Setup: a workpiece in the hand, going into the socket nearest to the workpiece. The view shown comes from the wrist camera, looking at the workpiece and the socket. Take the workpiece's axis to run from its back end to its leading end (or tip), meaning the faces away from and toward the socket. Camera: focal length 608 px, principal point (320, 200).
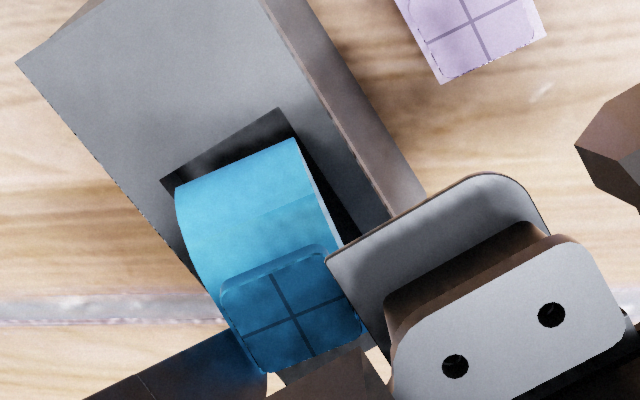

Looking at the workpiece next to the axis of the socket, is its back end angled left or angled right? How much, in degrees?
0°

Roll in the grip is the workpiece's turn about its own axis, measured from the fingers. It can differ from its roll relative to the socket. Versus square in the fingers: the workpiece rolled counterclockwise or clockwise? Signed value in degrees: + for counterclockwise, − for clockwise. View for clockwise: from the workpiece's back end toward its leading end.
-8

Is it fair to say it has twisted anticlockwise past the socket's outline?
No

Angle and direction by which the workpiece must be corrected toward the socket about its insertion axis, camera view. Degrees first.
8° counterclockwise

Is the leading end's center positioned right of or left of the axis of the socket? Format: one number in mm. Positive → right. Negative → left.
-0.3

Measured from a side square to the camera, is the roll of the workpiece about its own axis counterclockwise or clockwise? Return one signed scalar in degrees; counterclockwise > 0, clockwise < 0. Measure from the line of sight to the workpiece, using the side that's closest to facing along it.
+19

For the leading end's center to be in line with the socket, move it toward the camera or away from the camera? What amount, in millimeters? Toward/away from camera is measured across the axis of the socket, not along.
toward, 3.0 mm

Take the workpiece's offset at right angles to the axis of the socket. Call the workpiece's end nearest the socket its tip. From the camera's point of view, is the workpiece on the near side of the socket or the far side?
The far side.

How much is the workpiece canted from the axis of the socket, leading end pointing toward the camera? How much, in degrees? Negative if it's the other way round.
+1
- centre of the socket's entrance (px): (273, 221)
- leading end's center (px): (274, 239)
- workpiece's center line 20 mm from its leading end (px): (278, 281)
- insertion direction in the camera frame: [-0.11, -0.42, 0.90]
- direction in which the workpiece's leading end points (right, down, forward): [-0.12, -0.42, 0.90]
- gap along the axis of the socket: 4.6 mm
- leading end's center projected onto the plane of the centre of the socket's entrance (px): (273, 231)
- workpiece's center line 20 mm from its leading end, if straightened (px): (277, 281)
